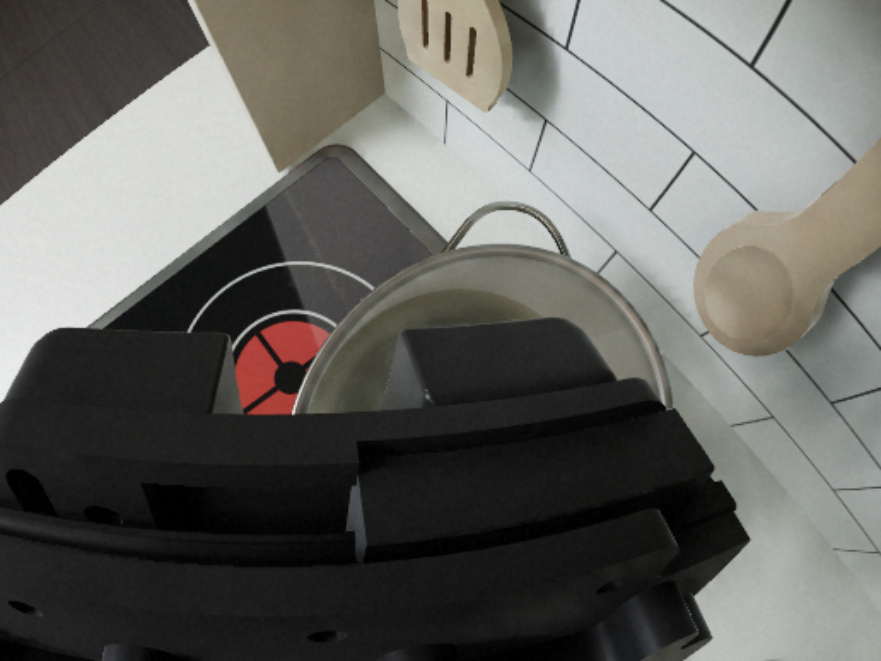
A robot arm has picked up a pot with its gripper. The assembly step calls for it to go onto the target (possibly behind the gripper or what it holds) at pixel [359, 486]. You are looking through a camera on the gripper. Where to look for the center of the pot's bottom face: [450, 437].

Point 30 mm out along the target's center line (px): [350, 492]
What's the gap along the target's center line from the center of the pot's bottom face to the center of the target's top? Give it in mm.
Can't tell exactly from nearly end-on: about 17 to 41 mm. A side view would settle it.
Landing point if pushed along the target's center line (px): [447, 438]
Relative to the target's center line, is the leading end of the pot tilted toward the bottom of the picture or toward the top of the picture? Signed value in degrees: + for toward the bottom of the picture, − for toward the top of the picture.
-8.6
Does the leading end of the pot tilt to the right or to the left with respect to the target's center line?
Left
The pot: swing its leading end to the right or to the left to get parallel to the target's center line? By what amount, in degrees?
13.9° right
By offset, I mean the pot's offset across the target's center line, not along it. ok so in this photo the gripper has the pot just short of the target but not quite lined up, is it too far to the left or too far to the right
too far to the right
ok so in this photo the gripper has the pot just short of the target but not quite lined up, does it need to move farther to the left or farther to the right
farther to the left
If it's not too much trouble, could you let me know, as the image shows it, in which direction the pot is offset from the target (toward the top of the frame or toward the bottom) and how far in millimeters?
Toward the top of the frame, 18 mm
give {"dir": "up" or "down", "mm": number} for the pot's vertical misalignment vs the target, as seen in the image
{"dir": "up", "mm": 18}
